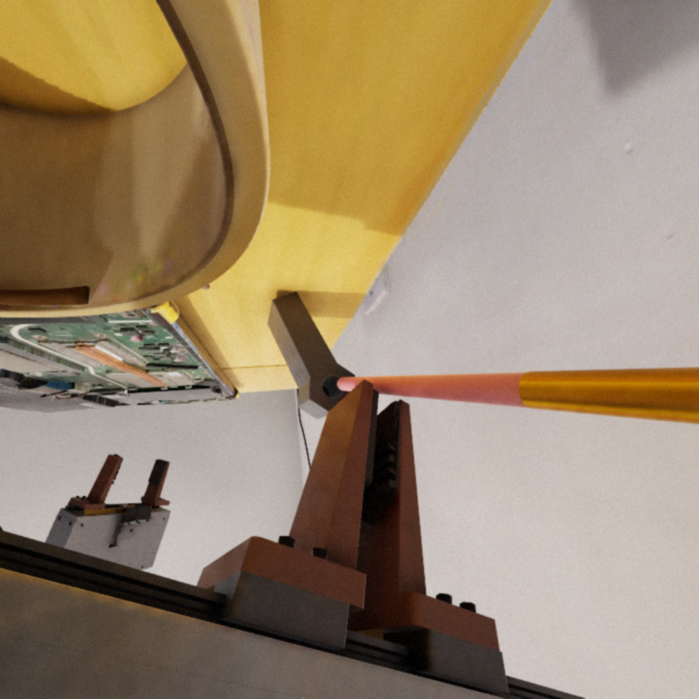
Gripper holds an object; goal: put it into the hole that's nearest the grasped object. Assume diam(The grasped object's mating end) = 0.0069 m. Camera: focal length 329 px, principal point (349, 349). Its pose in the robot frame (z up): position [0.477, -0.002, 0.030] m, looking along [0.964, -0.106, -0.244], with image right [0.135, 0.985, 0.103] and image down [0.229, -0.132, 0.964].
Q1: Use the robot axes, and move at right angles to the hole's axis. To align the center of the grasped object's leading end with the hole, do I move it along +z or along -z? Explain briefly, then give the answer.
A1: Move right ≈ -4.2 mm, along [0.42, 0.90, 0.11]
Move down in the image ≈ 1.5 mm, along [-0.05, -0.10, 0.99]
z: -4.2 × 0.11 + 1.5 × 0.99 = 1.0 mm
Answer: +z
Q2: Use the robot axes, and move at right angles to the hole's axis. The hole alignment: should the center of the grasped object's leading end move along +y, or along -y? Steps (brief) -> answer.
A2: Move right ≈ -4.2 mm, along [0.42, 0.90, 0.11]
Move down in the image ≈ 1.5 mm, along [-0.05, -0.10, 0.99]
y: -4.2 × 0.9 + 1.5 × -0.1 = -3.9 mm
Answer: -y
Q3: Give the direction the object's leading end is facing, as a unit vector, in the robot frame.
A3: [0.86, -0.47, -0.18]
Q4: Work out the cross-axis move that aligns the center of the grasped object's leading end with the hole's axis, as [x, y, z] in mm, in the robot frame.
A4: [-1.8, -3.9, 1.0]
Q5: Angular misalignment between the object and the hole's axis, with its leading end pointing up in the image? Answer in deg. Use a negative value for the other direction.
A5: 10
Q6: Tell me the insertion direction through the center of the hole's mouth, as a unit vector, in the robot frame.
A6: [0.91, -0.43, 0.00]
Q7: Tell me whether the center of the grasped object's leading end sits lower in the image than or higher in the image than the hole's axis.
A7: higher
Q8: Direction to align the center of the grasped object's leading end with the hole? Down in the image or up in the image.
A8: down
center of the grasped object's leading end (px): (341, 383)
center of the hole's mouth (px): (333, 386)
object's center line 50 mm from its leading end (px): (387, 385)
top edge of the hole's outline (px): (333, 375)
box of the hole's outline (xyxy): [322, 375, 343, 397]
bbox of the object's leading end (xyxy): [336, 377, 347, 389]
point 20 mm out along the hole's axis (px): (344, 379)
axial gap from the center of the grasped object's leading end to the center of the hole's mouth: 1.5 mm
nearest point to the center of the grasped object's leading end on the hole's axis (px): (333, 386)
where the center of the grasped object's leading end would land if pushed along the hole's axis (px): (340, 384)
